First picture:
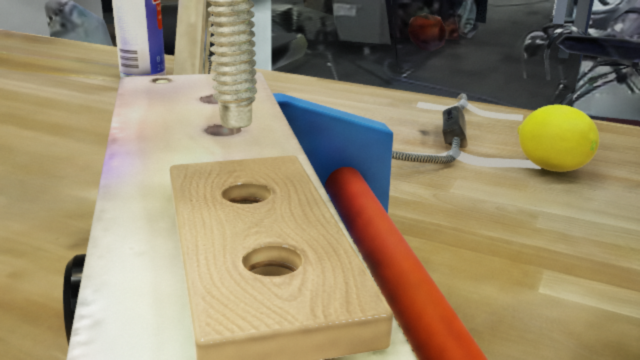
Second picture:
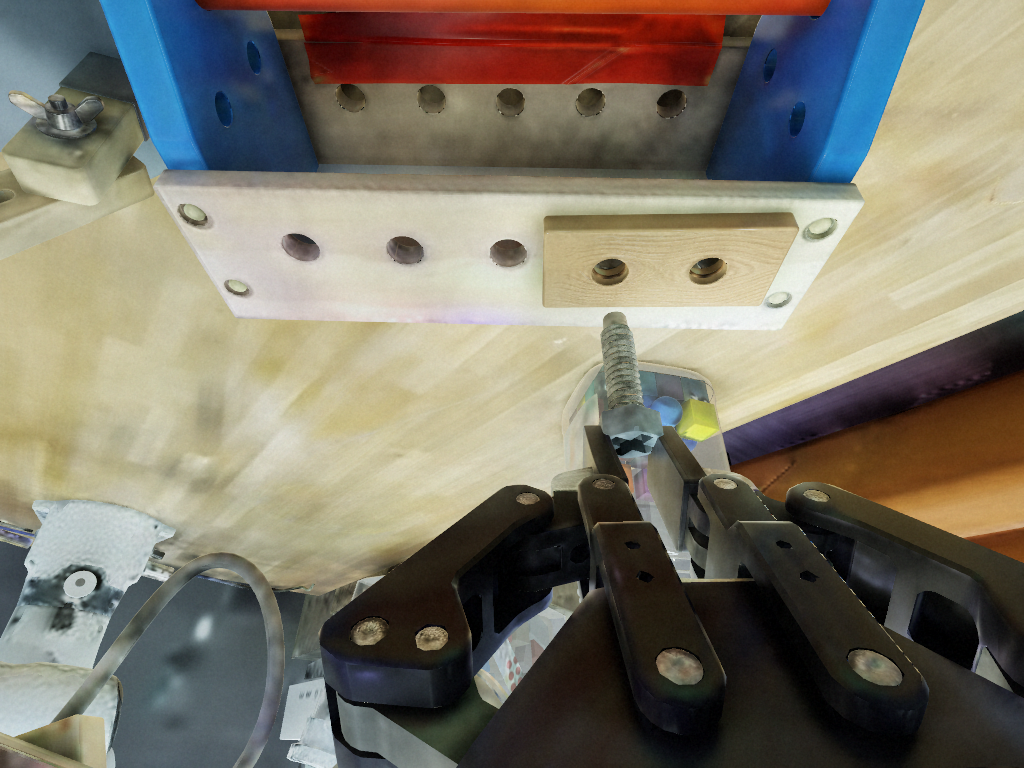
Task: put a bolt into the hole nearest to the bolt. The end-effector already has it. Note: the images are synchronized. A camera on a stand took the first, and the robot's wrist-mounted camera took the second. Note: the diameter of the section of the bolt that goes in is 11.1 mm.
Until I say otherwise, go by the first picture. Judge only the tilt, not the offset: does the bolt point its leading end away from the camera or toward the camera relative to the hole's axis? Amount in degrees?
Away, 1.2 degrees

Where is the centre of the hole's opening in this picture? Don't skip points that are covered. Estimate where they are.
[246, 192]

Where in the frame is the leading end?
[236, 124]

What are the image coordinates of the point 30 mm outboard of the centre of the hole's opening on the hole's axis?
[243, 88]

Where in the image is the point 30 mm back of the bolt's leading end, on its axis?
[230, 8]

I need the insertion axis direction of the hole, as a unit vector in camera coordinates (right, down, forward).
[-0.02, 0.91, 0.41]

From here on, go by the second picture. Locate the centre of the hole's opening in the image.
[609, 272]

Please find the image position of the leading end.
[614, 318]

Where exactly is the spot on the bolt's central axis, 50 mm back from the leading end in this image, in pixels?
[630, 442]

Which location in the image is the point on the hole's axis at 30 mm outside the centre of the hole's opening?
[616, 334]

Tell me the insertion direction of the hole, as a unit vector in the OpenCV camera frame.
[0.02, -0.83, 0.56]

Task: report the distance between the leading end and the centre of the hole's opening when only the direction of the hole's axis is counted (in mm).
20.5 mm

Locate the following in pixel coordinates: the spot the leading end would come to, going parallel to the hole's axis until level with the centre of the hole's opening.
[609, 277]

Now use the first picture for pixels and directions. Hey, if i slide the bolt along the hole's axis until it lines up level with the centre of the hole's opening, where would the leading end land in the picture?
[238, 193]

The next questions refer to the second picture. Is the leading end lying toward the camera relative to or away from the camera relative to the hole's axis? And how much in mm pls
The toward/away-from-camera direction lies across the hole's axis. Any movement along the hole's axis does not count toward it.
Away, 2.3 mm

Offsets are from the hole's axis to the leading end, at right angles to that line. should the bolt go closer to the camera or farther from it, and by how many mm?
closer to the camera, 2.3 mm

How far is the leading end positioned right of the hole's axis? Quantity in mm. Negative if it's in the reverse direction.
-0.2
